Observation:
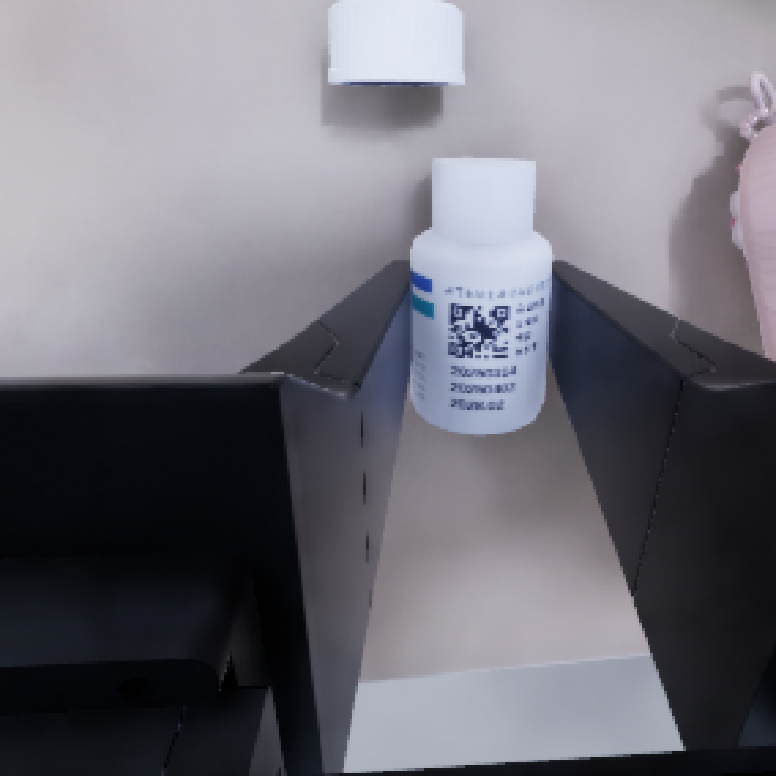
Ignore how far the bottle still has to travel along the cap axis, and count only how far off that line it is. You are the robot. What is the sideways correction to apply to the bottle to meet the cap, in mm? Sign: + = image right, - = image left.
-16 mm
